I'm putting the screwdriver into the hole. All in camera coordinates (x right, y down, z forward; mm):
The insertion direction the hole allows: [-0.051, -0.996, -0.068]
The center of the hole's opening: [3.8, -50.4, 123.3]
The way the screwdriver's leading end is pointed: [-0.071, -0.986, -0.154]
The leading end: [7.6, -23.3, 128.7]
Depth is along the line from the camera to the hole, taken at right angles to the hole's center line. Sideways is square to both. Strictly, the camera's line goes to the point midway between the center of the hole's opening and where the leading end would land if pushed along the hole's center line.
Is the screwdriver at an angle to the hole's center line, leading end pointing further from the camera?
No

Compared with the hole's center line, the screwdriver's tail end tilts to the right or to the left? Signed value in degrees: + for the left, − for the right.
-1

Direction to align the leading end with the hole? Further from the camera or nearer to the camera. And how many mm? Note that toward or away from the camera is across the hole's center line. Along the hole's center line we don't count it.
Nearer, 3.7 mm

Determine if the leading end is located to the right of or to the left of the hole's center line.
Right
